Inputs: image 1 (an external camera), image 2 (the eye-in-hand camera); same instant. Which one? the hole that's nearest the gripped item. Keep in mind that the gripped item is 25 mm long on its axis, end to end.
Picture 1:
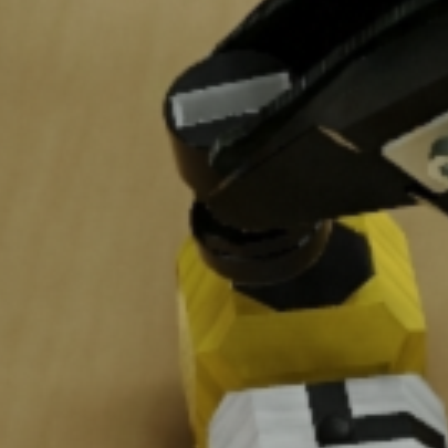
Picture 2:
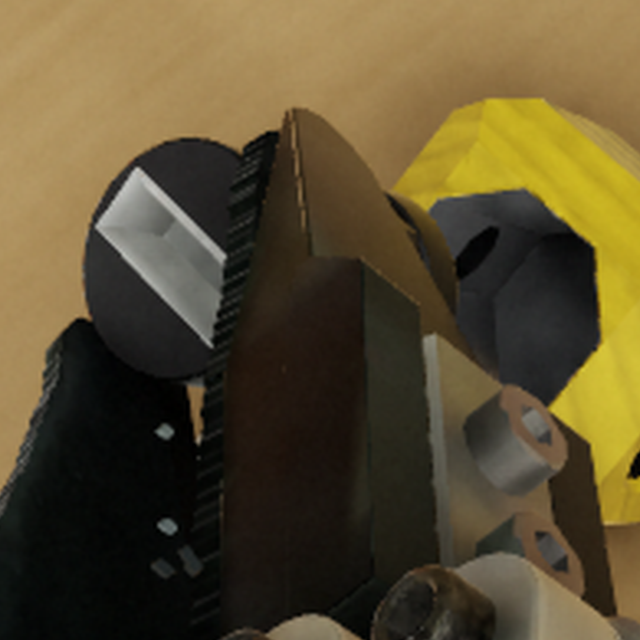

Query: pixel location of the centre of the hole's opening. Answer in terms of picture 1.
[299, 261]
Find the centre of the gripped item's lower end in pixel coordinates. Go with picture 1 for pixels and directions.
[265, 241]
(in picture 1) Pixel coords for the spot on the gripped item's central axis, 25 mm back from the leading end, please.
[232, 101]
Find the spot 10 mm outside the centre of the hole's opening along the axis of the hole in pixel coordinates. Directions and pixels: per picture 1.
[298, 200]
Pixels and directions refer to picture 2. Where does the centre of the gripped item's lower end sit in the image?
[374, 301]
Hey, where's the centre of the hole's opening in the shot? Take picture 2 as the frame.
[487, 304]
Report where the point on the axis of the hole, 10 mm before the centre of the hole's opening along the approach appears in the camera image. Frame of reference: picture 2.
[440, 293]
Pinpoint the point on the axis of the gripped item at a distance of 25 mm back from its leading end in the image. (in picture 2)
[179, 259]
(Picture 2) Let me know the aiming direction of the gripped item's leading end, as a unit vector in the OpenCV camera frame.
[0.57, 0.15, 0.81]
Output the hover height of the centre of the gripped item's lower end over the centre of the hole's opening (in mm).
7 mm
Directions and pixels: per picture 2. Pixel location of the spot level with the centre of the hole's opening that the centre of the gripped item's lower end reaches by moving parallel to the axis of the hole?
[411, 309]
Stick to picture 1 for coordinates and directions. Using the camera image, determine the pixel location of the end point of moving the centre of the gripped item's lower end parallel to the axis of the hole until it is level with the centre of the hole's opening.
[266, 287]
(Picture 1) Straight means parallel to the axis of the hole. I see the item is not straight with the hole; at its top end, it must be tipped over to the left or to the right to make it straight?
It must be tipped to the right.
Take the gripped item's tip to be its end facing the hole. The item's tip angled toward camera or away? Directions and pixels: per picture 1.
away
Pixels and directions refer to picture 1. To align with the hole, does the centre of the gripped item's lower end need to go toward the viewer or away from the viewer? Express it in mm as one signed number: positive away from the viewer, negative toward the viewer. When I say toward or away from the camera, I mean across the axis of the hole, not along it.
5
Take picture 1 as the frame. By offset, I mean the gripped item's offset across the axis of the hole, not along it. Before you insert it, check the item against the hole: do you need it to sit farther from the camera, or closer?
Farther
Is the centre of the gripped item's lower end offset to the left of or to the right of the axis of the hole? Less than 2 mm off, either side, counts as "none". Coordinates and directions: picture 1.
Left
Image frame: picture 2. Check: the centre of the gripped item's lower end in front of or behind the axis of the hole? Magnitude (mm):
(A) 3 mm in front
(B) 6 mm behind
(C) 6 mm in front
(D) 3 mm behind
B
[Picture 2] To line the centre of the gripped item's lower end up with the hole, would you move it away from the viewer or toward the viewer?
Toward
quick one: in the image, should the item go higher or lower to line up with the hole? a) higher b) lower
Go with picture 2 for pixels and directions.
a
